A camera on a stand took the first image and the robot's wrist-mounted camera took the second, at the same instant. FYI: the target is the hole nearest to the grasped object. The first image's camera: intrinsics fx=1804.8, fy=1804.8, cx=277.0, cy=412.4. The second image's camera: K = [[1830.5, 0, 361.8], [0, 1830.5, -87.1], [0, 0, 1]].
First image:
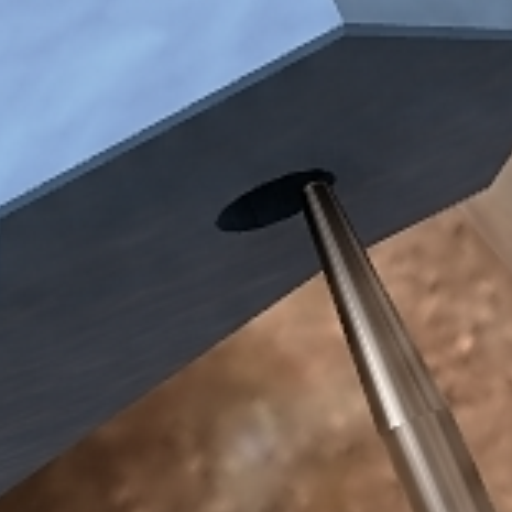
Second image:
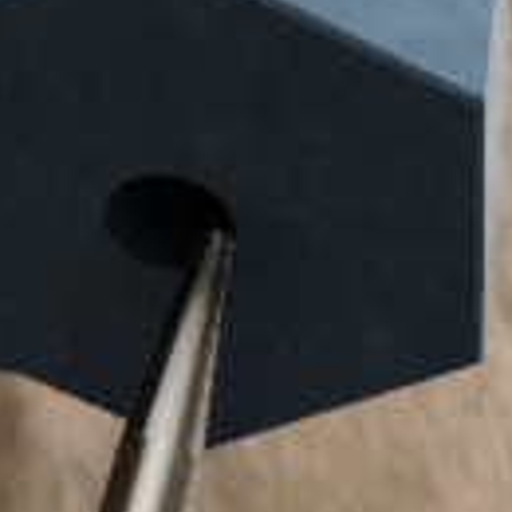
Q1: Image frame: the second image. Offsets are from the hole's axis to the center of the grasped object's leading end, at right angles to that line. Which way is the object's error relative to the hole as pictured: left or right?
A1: Right

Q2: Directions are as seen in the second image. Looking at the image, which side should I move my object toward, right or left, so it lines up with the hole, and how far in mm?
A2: Left, 3.6 mm

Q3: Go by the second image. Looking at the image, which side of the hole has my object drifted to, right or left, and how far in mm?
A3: Right, 3.6 mm
